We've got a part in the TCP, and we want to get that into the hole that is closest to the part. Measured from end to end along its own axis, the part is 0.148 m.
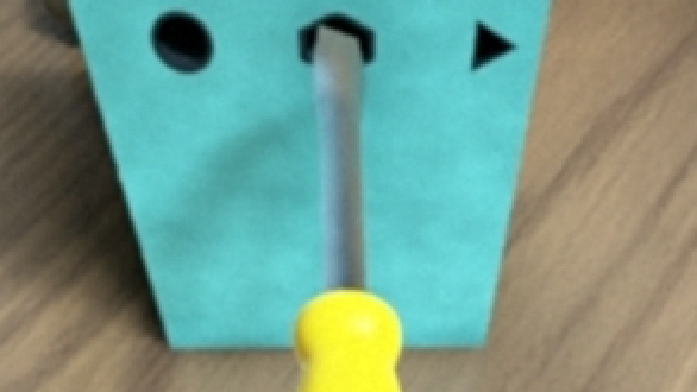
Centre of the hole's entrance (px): [336, 45]
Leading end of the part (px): [337, 34]
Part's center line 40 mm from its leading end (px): [343, 284]
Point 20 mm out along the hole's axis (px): [340, 149]
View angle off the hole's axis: 34 deg
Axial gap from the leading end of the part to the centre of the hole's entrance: 8.4 mm
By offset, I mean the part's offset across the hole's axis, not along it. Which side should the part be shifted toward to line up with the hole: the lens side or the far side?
the far side
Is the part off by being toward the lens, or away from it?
Toward the lens, 7.1 mm.
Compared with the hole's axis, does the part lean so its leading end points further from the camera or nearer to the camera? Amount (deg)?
Nearer, 2 deg
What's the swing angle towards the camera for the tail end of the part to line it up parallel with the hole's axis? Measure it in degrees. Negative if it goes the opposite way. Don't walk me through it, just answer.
2
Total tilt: 2 deg
